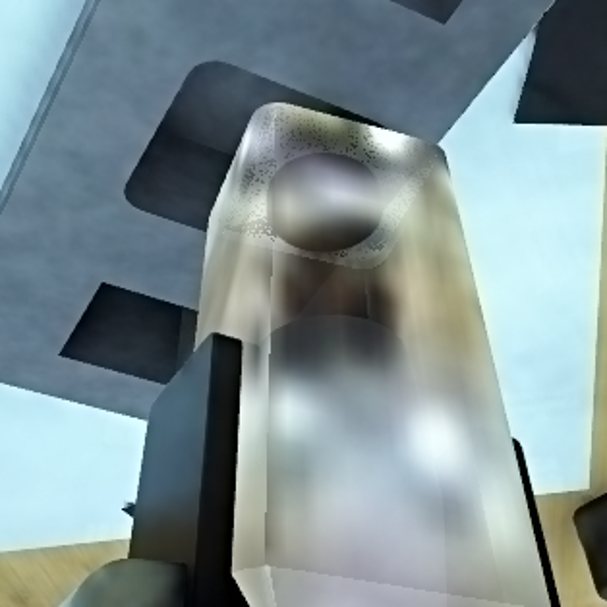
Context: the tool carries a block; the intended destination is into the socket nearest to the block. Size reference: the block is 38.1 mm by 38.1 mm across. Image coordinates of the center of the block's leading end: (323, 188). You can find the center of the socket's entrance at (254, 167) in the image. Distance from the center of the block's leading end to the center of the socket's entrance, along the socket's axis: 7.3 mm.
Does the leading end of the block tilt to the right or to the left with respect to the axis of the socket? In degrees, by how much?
right, 1.3 degrees
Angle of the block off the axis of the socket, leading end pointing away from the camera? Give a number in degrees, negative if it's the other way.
-0.9
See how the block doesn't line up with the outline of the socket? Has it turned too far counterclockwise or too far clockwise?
counterclockwise
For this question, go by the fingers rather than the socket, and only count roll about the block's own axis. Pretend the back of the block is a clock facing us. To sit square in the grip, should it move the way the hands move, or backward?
It should move the way the hands move, 10.6°.
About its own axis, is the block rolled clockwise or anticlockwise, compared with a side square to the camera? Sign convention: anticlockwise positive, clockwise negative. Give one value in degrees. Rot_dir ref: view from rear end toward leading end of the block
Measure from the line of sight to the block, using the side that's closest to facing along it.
-22.2
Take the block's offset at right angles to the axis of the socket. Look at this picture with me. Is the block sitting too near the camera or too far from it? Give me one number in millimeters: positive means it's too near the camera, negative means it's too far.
+1.0 mm
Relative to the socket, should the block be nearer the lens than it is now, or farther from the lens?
Farther
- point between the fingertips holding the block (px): (339, 413)
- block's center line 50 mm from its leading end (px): (335, 454)
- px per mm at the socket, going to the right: 4.9
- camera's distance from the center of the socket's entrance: 16.3 cm
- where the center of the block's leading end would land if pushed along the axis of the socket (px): (321, 162)
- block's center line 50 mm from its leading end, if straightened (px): (344, 451)
